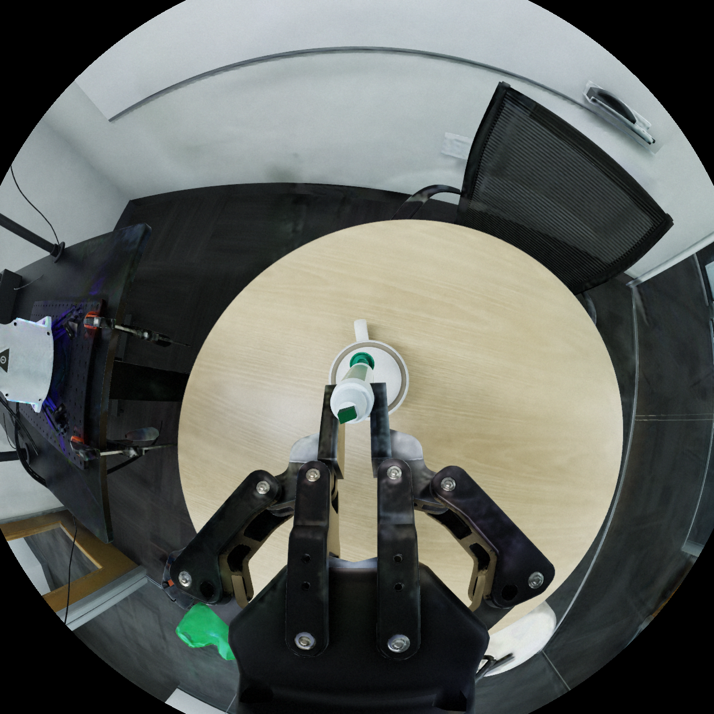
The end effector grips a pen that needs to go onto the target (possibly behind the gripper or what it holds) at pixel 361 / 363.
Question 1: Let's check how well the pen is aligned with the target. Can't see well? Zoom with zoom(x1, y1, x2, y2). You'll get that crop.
zoom(320, 320, 420, 420)
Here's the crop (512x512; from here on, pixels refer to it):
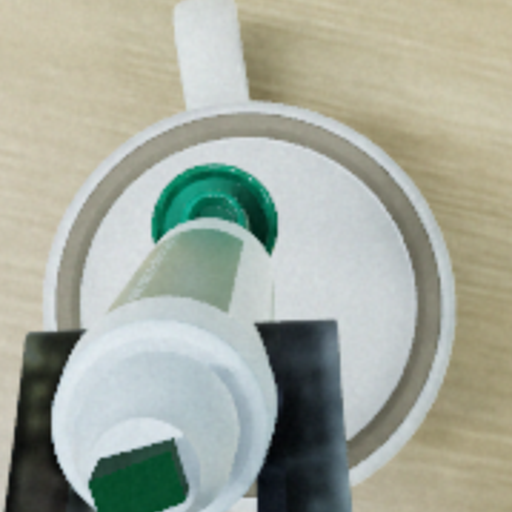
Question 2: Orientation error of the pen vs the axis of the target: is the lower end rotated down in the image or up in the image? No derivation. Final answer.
Up
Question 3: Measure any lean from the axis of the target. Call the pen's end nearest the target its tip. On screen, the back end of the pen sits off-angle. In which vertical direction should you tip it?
Up
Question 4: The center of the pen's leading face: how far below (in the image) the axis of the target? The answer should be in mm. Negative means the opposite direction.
9.3
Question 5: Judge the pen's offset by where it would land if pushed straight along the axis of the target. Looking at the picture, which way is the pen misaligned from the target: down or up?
Down
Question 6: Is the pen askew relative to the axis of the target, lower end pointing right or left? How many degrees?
0 degrees
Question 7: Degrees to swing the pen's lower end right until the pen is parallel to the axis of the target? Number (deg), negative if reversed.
0
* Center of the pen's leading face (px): (209, 283)
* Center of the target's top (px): (213, 221)
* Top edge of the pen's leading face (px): (208, 217)
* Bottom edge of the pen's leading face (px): (209, 347)
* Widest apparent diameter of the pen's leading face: 131 px
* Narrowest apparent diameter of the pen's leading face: 129 px
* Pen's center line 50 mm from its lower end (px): (190, 338)
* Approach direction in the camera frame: [0.06, 0.16, 0.99]
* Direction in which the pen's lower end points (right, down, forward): [0.05, -0.05, 1.00]
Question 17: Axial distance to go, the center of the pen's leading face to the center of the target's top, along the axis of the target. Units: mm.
Can't tell exactly from nearly end-on: roughly 0 to 7 mm. A side view would settle it.
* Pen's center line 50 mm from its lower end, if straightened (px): (185, 240)
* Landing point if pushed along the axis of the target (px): (210, 285)
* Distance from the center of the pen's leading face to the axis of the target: 9.3 mm
